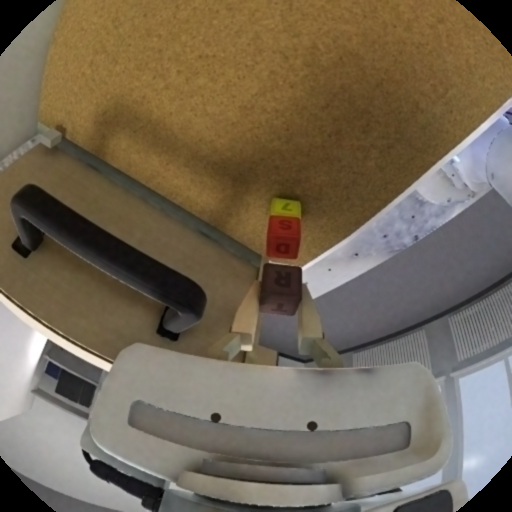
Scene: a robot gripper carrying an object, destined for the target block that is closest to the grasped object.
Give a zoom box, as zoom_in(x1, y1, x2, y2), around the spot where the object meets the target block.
zoom_in(240, 190, 370, 320)
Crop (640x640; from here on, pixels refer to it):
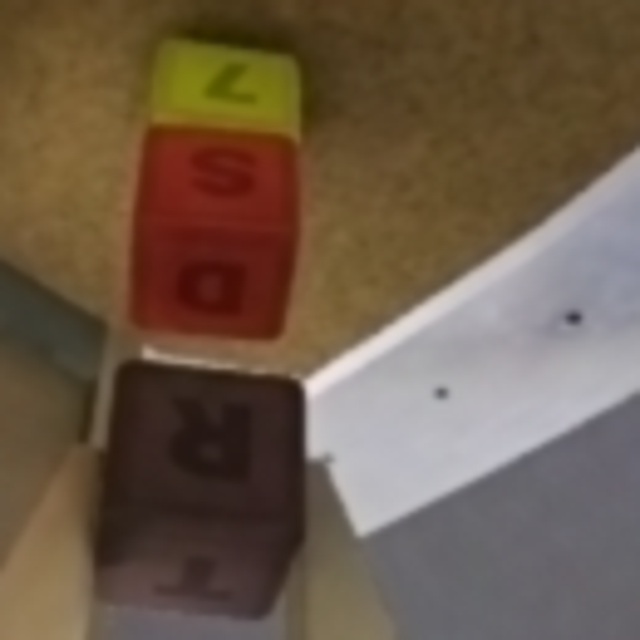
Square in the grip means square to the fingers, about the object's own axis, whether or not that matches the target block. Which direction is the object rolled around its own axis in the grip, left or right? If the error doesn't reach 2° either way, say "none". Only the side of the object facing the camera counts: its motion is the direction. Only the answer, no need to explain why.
Right
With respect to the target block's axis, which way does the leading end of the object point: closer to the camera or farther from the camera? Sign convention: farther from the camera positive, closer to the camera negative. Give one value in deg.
-2
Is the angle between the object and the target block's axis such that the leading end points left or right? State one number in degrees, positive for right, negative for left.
-1
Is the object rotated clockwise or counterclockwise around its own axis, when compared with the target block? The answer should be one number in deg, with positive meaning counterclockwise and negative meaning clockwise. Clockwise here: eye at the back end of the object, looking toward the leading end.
-3
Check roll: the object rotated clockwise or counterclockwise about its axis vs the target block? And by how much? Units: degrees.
3° clockwise
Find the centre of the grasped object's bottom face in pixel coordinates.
[201, 414]
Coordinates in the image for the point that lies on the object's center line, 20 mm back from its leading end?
[195, 506]
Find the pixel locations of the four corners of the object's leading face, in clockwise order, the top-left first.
[120, 350], [305, 371], [271, 470], [108, 452]
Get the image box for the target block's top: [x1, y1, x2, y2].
[131, 226, 298, 346]
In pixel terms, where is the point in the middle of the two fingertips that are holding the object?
[195, 486]
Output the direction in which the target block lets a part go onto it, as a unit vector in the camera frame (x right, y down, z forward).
[0.13, -0.74, 0.66]
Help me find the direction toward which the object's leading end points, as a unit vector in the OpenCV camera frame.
[0.11, -0.76, 0.64]
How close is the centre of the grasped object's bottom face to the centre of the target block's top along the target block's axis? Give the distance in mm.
32.5 mm
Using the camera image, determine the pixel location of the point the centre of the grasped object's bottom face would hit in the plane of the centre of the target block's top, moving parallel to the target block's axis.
[209, 289]
